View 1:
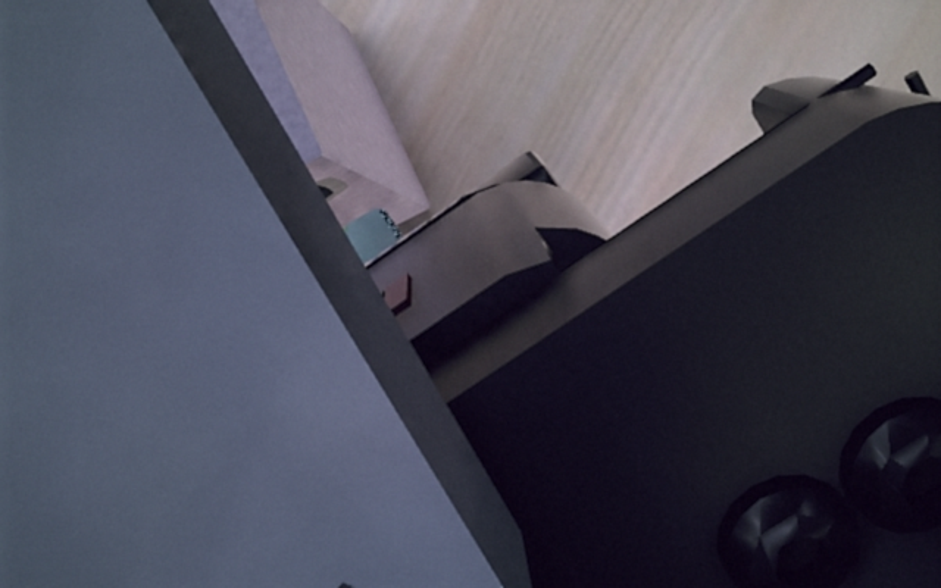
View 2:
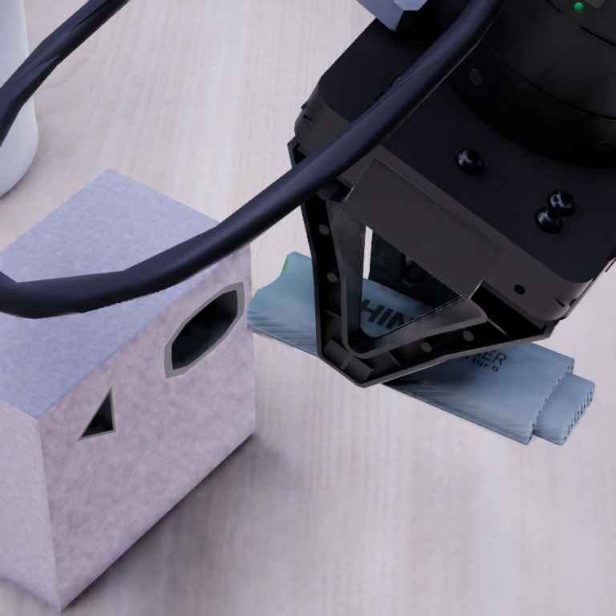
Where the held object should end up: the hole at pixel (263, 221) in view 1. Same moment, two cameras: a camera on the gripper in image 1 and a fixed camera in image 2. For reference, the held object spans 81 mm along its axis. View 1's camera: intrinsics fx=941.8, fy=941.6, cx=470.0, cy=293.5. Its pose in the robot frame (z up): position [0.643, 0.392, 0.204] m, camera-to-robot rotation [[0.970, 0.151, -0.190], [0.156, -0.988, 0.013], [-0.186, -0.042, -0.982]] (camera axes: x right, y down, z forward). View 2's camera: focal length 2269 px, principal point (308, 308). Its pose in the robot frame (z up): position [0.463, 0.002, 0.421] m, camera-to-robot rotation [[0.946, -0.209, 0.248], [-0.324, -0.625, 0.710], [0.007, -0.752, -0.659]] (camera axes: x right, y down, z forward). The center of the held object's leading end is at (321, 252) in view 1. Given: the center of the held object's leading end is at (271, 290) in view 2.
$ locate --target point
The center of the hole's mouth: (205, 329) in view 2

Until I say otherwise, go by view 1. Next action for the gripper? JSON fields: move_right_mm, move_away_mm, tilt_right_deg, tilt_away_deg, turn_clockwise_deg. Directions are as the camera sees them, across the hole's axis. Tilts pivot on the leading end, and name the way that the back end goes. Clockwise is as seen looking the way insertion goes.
{"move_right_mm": -6.7, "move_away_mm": 14.4, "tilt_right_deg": -9, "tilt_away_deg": 0, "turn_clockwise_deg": 0}
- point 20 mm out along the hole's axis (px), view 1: (309, 326)
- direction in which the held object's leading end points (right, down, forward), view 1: [-0.55, -0.83, 0.09]
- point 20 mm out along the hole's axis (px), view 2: (269, 363)
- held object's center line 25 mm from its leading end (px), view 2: (363, 327)
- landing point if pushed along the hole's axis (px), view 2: (231, 270)
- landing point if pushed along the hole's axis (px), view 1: (290, 182)
